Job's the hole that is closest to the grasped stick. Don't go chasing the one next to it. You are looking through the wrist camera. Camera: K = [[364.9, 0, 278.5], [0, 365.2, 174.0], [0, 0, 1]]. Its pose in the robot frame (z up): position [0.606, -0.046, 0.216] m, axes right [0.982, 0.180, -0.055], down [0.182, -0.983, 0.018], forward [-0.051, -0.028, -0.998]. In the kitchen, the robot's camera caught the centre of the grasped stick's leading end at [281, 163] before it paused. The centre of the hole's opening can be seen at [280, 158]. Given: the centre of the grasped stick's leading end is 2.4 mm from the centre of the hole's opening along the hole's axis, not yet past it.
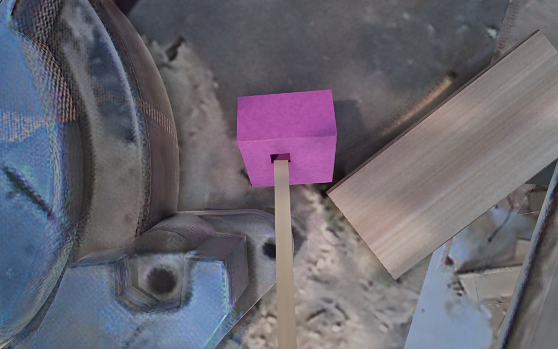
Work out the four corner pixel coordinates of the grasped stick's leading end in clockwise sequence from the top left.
[273, 160], [288, 159], [288, 166], [274, 167]
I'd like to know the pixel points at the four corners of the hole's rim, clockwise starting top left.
[269, 154], [289, 153], [290, 162], [271, 163]
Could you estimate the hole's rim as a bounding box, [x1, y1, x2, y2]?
[269, 153, 290, 163]
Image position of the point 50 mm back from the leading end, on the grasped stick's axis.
[284, 246]
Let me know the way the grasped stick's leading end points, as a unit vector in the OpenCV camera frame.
[-0.02, -0.84, 0.54]
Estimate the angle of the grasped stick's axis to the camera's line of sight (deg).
56°
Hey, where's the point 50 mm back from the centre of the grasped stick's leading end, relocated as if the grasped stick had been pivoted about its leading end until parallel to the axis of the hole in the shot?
[284, 249]
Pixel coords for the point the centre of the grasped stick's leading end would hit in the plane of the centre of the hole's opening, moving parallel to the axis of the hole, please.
[281, 160]
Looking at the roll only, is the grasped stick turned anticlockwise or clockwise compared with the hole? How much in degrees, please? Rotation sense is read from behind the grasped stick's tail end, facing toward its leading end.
Unclear from this view: somewhere between 11° clockwise and 22° anticlockwise. I'd look again from closer, or from another side.
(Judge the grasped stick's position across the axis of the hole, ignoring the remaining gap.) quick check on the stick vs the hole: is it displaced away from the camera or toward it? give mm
away from the camera, 1.8 mm
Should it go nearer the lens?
Yes
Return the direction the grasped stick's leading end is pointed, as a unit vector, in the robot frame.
[-0.20, 0.81, -0.55]
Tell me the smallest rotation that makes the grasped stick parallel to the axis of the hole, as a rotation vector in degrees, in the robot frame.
[5, 1, 0]
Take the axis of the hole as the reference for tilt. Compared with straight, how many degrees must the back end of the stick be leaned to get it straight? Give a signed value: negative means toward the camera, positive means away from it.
+5°
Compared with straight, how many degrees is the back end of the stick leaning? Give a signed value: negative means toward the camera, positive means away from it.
-5°
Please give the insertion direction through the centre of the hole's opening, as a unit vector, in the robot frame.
[-0.22, 0.85, -0.48]
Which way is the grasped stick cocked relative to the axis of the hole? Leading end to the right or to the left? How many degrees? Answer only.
0°
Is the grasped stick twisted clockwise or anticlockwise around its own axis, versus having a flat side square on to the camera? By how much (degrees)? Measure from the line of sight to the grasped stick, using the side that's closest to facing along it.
Can't tell exactly from this view: somewhere between 3° clockwise and 31° anticlockwise. A closer look or another angle would help.
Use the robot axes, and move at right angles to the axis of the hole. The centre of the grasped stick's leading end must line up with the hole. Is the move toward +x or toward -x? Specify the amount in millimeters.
-x, 0.5 mm
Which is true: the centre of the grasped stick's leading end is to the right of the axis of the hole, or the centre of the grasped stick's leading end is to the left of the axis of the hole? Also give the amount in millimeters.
Right, 0.4 mm
